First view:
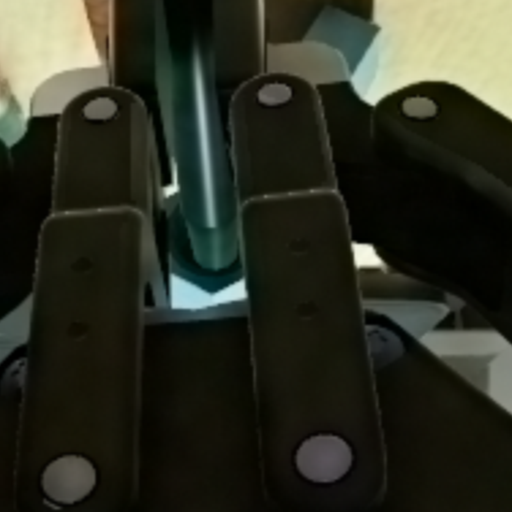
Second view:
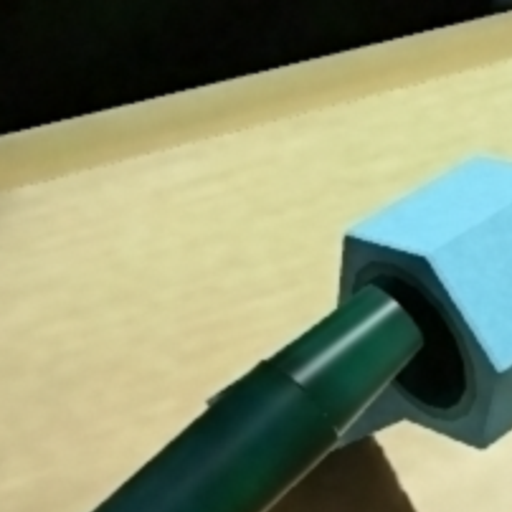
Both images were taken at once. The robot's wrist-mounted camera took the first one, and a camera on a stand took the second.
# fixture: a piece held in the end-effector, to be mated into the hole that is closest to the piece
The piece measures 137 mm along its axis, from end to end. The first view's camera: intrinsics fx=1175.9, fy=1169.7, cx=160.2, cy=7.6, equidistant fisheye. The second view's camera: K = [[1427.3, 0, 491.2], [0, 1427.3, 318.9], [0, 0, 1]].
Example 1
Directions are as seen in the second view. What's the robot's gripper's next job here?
Swing the piece's tail end 9.5° toward the top of the picture and 14.4° toward the viewer, pivoting on its leading end. Move the piece 4 mm toward the bottom of the picture and 5 mm away from the viewer. Then push it straight in.
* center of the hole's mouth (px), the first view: [213, 232]
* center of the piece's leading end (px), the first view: [216, 253]
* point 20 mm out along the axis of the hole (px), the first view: [208, 187]
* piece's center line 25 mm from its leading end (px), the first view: [207, 165]
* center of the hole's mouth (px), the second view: [412, 342]
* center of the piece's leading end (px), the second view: [395, 314]
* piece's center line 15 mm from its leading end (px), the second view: [292, 408]
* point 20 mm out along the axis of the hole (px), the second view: [269, 435]
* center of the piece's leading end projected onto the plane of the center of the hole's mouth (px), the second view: [413, 303]
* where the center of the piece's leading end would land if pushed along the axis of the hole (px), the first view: [216, 258]
